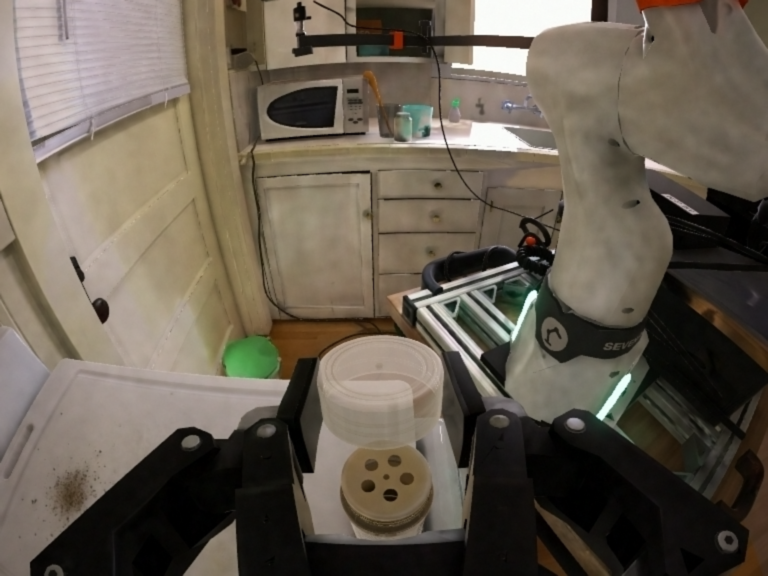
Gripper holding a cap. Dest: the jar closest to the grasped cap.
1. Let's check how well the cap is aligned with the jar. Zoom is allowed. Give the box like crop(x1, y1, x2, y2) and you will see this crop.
crop(280, 310, 540, 570)
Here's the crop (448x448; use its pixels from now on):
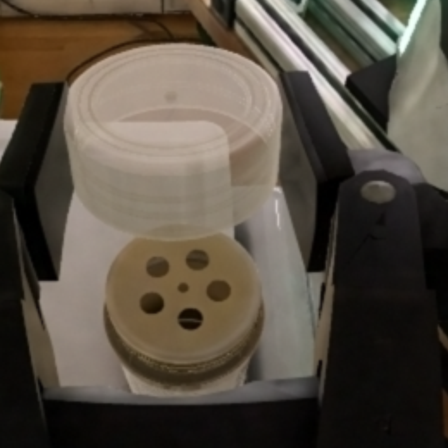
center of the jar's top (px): (183, 287)
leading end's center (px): (174, 165)
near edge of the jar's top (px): (186, 360)
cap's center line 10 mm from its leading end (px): (173, 128)
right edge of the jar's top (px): (262, 282)
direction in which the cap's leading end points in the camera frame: [0.03, 0.93, 0.38]
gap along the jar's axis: 38.3 mm
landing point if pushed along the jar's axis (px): (178, 246)
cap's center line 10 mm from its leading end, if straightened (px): (173, 137)

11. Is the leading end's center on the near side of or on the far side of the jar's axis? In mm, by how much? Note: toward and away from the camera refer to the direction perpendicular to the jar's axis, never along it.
12.0 mm to the far side

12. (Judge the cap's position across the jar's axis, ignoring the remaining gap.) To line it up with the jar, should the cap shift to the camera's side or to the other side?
the camera's side

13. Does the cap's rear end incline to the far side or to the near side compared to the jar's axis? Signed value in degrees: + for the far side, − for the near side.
13.9

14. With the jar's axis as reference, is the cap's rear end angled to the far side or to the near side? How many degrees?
13.9° to the far side

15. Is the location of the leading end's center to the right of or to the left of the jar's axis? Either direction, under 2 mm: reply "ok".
ok

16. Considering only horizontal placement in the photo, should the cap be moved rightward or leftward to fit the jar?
It should be moved rightward.
